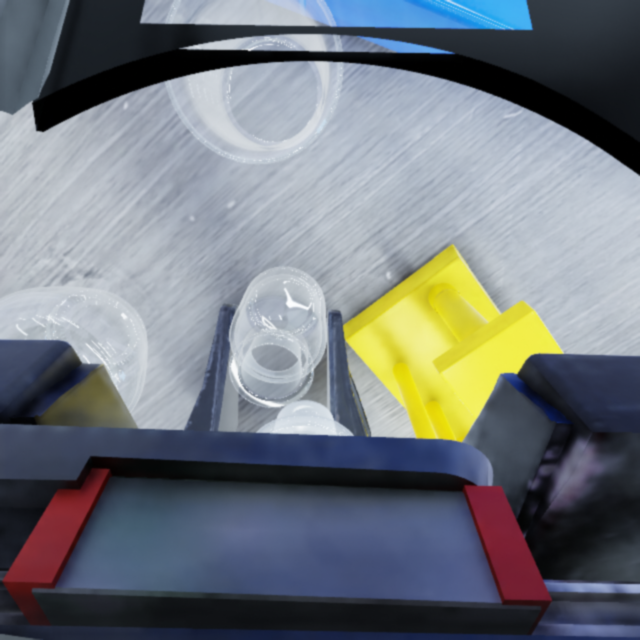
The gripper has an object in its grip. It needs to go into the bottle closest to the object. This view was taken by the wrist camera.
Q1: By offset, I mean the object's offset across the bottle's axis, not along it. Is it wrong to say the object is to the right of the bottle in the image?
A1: No
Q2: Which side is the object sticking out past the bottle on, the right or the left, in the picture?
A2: right
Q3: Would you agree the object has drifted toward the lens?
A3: No
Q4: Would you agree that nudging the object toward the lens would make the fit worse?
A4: No
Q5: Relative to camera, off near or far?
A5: Far
